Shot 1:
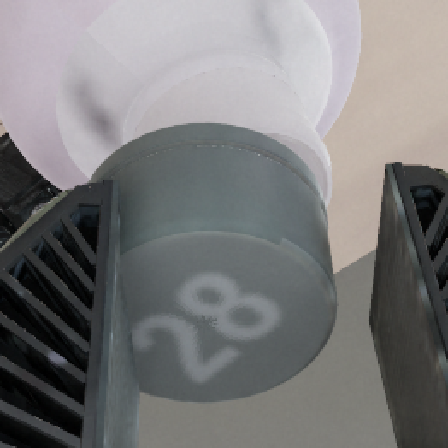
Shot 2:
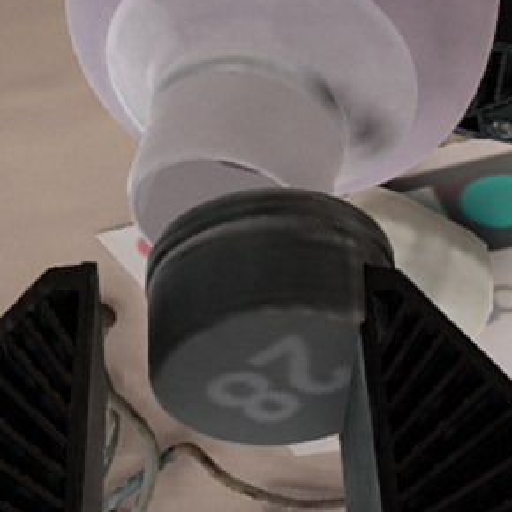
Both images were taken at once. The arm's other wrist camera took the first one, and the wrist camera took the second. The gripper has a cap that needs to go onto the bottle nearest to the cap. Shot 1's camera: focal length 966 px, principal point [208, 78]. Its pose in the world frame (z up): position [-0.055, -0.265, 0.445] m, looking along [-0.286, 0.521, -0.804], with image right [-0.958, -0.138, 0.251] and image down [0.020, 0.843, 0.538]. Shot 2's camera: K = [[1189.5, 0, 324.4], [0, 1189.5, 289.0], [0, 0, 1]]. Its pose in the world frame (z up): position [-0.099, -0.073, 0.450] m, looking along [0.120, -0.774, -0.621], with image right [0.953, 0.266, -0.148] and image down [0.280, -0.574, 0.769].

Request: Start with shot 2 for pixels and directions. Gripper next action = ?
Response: Swing the cap's rear end 13° to the left, pivoting on its leading end. Move the cap 7.1 mm to the left and 2.0 mm toward the viewer. Then push it straight on.
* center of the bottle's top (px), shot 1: [246, 204]
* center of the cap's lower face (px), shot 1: [202, 217]
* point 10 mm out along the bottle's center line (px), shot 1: [269, 256]
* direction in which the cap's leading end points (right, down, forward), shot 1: [-0.03, -0.57, 0.82]
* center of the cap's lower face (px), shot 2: [270, 269]
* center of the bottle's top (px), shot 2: [223, 221]
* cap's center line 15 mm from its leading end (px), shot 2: [276, 369]
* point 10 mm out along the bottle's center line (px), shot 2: [206, 283]
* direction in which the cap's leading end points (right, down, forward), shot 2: [-0.08, -0.79, 0.61]
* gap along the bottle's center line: 3.9 mm
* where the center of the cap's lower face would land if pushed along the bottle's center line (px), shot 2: [276, 245]
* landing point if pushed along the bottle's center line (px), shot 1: [194, 198]
